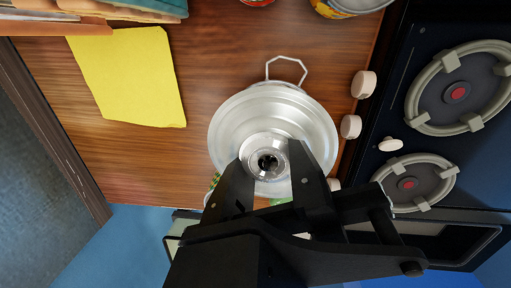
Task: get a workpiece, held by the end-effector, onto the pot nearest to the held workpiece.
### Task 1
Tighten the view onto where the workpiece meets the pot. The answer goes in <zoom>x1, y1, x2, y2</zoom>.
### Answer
<zoom>140, 0, 390, 250</zoom>
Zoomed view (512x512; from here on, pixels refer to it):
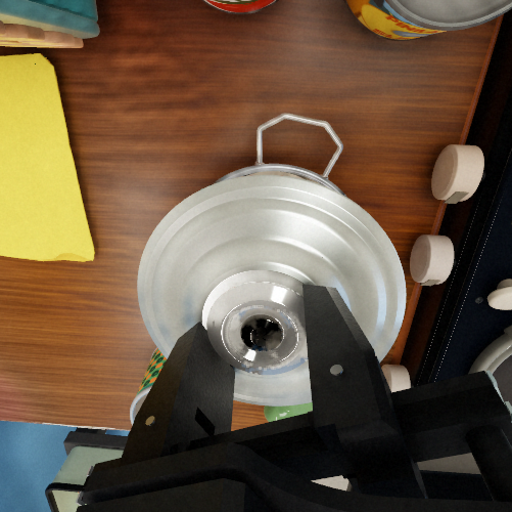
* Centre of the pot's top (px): (269, 262)
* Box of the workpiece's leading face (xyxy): [139, 173, 403, 402]
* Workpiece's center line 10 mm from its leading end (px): (263, 323)
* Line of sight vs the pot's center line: 25°
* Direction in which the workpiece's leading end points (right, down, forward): [0.14, -0.50, 0.85]
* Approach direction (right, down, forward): [0.08, -0.50, 0.86]
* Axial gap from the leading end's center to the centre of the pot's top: 6.86 cm
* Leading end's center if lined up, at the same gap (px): (269, 341)
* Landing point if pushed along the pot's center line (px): (266, 235)
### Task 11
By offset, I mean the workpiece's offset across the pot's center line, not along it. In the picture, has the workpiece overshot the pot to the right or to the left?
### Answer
It has overshot to the left.
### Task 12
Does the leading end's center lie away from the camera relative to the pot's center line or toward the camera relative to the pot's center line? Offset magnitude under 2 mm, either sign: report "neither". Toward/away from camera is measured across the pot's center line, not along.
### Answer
Toward
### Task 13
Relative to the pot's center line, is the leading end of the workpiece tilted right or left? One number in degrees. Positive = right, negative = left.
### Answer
4
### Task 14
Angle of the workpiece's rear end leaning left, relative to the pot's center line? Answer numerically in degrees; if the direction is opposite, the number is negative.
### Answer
4
